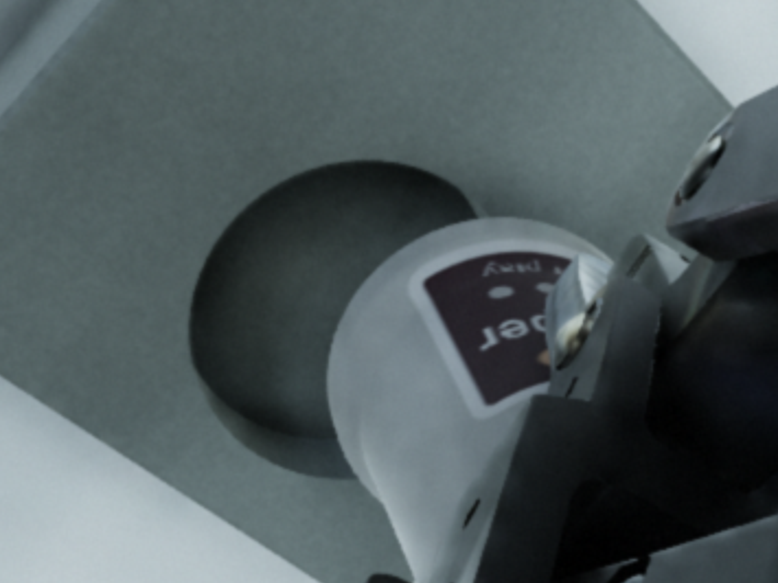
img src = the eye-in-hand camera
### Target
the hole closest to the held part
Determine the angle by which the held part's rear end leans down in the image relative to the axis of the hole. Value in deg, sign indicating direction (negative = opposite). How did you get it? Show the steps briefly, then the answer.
Leading end at (490, 370)
10 mm back along its center line: (506, 402)
If it were straight, that would be at (514, 398)
The difference has a component of 3.0 px down in the image
At about 6.81 px/mm, that's 3.0 / 6.81 = 0.4 mm
Its rear end leans asin(0.4 / 10) = 2° that way, so its leading end points up in the image
Answer: 2
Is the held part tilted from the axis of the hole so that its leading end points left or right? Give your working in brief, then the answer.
Leading end at (490, 370)
10 mm back along its center line: (506, 402)
If it were straight, that would be at (514, 398)
The difference has a component of 7.4 px left
At about 7.21 px/mm, that's 7.4 / 7.21 = 1.0 mm
Its rear end leans asin(1.0 / 10) = 6° that way, so its leading end points right
Answer: right
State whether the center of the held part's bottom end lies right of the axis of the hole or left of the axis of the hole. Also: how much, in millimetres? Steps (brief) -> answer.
Leading end at (490, 370), hole at (362, 326)
Gap along the axis ≈ 9.6 mm
Pushed straight in, it lands at (470, 345)
Its miss has a component of 107.5 px right
Scale that way ≈ 6.89 px/mm
Offset = 107.5 / 6.89 = 15.6 mm
Answer: right, 15.6 mm
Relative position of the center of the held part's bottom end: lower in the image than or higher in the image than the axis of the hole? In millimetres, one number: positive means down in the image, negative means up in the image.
5.3
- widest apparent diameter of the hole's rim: 338 px
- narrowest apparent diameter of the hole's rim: 310 px
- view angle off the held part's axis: 29°
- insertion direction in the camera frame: [-0.36, -0.39, 0.85]
